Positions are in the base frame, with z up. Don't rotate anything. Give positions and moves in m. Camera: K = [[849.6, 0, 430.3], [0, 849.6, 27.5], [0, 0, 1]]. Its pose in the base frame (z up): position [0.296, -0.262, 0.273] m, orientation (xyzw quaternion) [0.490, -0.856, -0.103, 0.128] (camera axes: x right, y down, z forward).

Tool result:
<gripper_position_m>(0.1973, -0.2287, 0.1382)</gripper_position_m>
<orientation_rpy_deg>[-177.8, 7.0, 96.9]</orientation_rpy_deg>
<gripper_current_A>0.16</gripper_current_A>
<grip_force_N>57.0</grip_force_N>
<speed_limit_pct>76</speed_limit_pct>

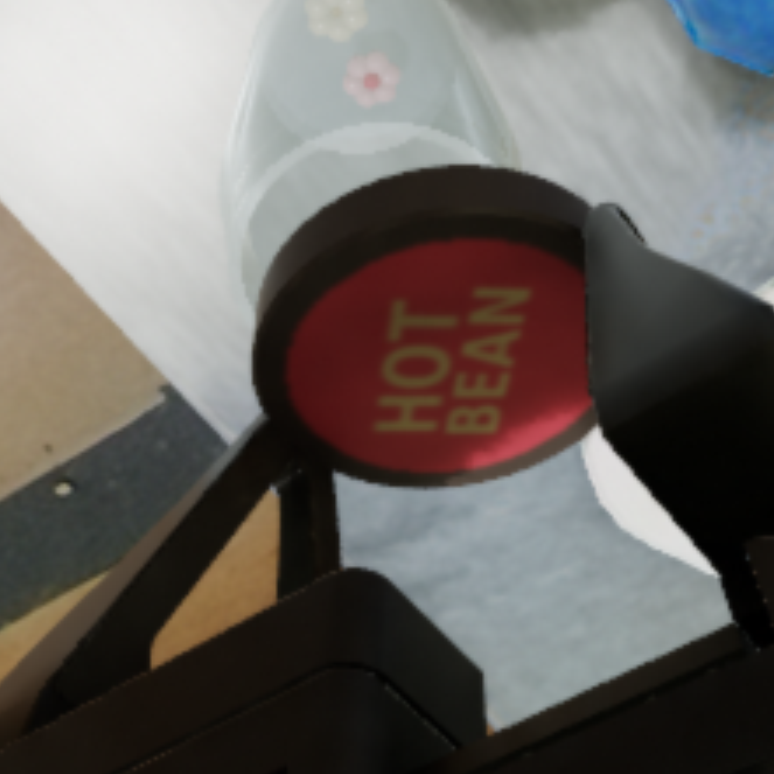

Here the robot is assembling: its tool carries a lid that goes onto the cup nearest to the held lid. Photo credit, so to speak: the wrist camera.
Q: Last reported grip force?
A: 57.0 N

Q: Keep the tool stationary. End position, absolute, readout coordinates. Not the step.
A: (0.1973, -0.2287, 0.1382)

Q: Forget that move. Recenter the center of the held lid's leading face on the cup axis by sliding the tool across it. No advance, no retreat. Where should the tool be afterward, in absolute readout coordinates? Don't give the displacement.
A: (0.2080, -0.2213, 0.1382)
